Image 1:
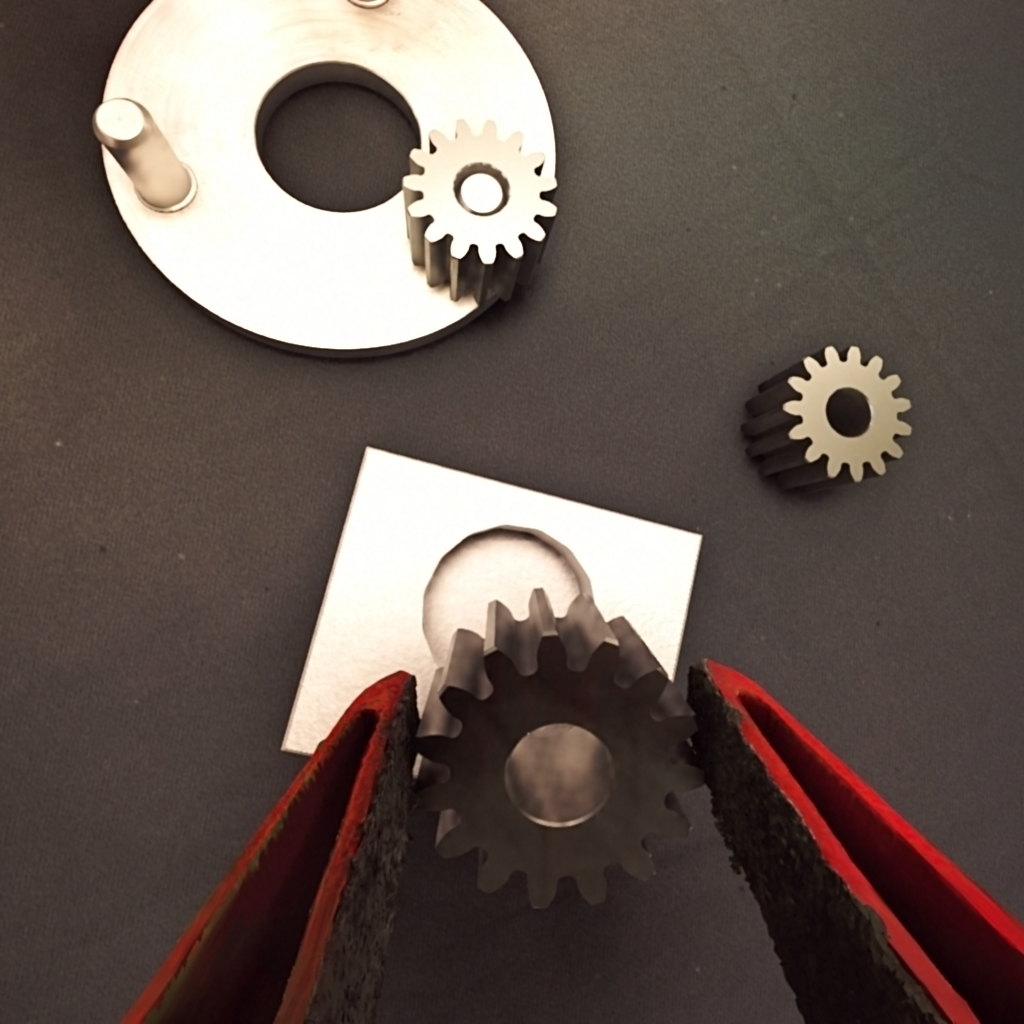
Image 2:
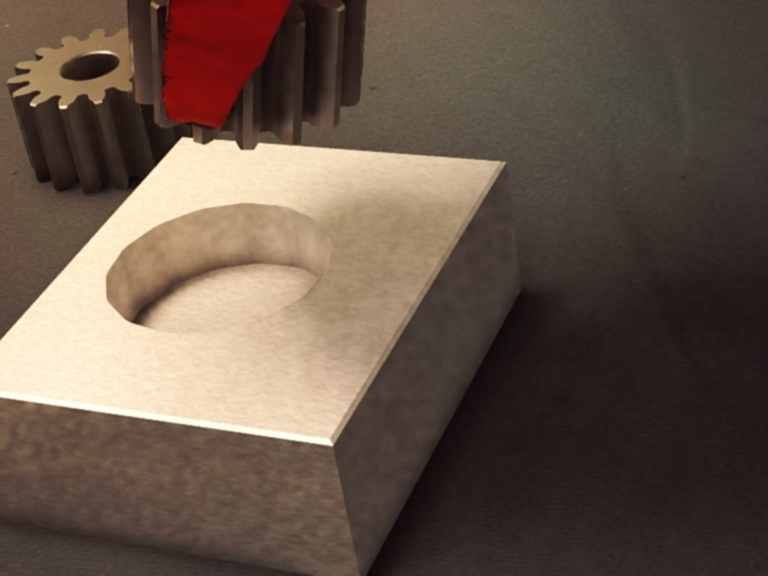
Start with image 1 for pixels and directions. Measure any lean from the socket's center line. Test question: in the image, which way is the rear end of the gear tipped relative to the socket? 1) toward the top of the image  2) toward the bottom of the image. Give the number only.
2
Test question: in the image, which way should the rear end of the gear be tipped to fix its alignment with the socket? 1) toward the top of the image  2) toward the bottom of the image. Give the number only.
1
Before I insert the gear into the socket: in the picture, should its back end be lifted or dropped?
Lifted
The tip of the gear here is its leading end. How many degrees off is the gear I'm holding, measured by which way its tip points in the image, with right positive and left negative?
6°
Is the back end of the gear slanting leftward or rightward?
It slants leftward.
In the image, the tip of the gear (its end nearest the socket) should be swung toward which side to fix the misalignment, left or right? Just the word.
left
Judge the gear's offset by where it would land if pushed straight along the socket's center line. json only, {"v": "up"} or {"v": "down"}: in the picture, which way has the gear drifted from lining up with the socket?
{"v": "down"}
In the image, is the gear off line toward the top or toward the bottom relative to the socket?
Toward the bottom
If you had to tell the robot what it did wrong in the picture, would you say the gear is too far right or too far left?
I'd say it's too far right.
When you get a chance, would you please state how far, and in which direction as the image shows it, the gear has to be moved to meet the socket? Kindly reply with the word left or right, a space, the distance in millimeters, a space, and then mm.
left 2 mm
